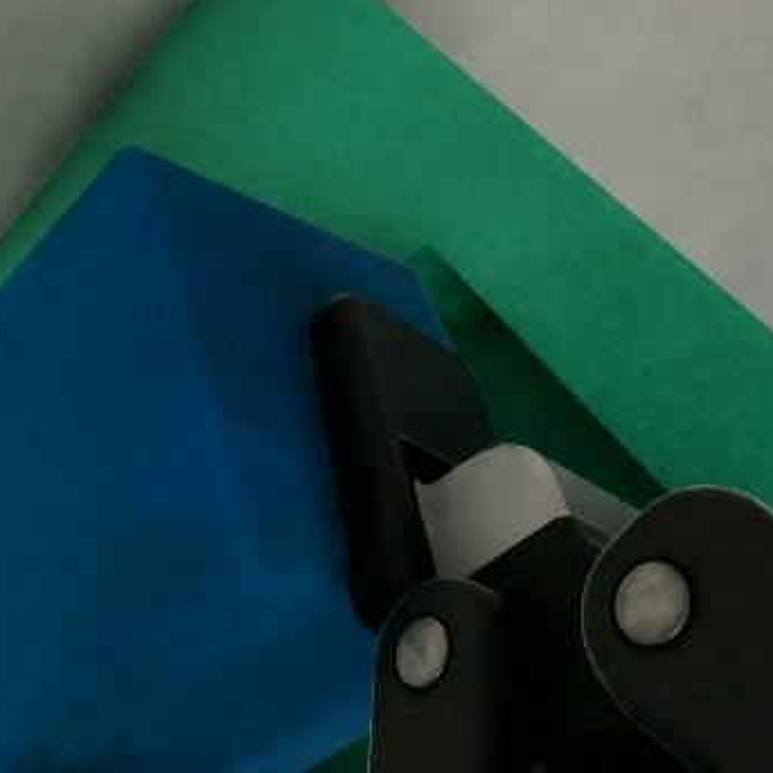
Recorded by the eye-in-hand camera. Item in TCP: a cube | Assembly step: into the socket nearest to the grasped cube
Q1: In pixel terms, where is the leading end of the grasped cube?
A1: [350, 520]
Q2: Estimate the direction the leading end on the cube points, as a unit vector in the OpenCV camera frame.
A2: [0.70, 0.26, 0.67]
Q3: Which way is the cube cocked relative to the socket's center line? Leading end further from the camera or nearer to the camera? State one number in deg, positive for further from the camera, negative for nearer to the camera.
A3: -9
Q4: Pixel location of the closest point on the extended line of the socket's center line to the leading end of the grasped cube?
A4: [374, 489]
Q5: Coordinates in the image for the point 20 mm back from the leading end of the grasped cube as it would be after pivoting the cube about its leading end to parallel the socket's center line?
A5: [261, 502]
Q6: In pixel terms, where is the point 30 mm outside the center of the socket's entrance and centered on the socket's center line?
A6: [279, 464]
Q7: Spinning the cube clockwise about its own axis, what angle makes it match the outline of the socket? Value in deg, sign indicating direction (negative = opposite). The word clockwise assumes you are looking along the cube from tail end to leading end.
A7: -12
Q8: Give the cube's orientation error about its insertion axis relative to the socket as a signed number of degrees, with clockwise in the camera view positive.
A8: 12°
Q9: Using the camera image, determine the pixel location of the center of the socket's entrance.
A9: [405, 497]
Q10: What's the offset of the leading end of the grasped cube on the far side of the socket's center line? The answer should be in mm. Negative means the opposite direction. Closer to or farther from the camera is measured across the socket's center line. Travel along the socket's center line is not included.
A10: 2.6
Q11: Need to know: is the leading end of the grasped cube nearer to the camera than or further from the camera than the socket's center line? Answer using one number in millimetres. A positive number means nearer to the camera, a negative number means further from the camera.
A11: -2.6
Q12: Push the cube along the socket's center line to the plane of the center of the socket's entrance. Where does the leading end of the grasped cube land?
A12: [382, 527]
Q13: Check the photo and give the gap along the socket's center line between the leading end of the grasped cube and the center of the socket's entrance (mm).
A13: 8.4
